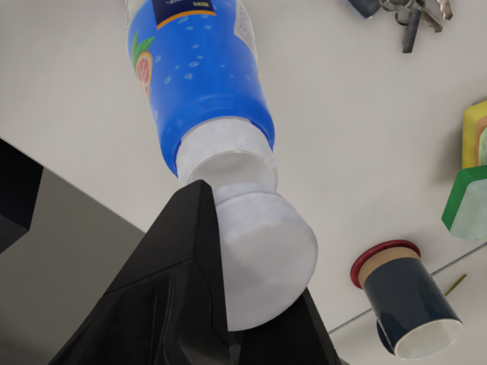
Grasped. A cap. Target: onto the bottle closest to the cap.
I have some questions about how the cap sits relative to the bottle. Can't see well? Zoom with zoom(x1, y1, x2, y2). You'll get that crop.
zoom(130, 110, 350, 330)
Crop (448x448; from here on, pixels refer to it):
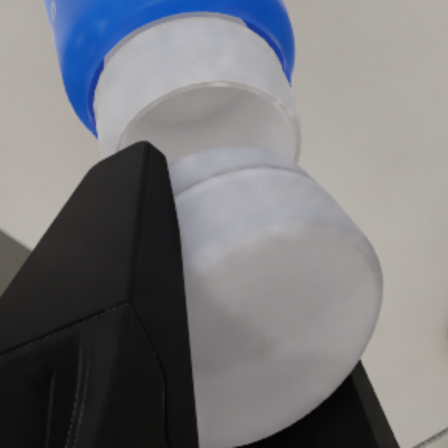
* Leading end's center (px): [203, 260]
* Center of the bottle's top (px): [206, 157]
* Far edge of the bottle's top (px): [223, 224]
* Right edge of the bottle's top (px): [301, 132]
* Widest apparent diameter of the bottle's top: 195 px
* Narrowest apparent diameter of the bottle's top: 147 px
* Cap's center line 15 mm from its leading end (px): [249, 321]
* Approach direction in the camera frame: [-0.20, -0.63, 0.75]
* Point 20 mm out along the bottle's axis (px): [230, 242]
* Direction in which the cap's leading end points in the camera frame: [-0.44, -0.47, 0.76]
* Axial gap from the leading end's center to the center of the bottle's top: 19.9 mm
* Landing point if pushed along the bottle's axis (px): [182, 175]
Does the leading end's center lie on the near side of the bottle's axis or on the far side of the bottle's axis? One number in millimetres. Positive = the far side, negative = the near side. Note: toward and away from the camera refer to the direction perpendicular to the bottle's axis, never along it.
2.5
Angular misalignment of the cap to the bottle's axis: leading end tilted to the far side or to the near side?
Far side
